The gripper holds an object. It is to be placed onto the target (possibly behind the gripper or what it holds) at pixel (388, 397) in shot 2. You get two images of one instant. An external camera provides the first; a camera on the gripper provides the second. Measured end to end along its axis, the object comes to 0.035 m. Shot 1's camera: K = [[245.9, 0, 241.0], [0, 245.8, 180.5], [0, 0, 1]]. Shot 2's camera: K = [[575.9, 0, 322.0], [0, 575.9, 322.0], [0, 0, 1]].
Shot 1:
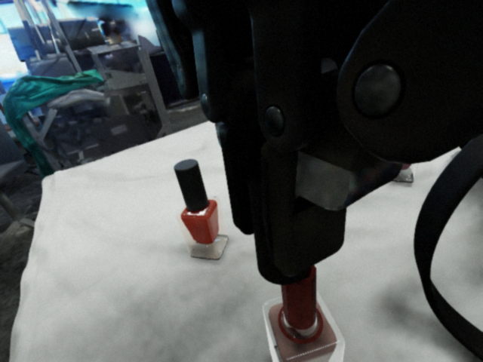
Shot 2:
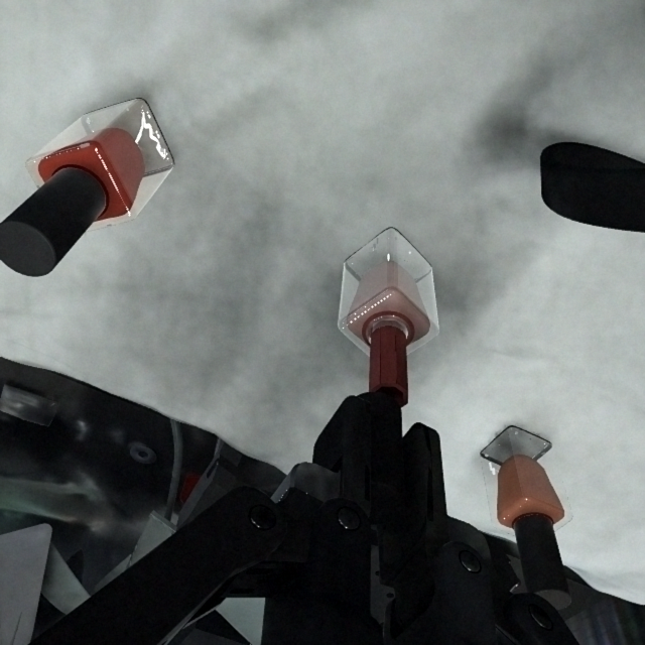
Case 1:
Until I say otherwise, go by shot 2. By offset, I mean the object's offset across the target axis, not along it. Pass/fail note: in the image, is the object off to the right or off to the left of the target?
Off to the left
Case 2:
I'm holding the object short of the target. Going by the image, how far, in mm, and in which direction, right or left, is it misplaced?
4 mm, left
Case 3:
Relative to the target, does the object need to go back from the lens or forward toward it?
Forward toward the lens, 3 mm.
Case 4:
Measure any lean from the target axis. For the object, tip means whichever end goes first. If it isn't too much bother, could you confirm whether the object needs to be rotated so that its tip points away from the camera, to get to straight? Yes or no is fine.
No
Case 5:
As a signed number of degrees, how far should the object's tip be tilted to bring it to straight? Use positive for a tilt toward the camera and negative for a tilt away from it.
+4°
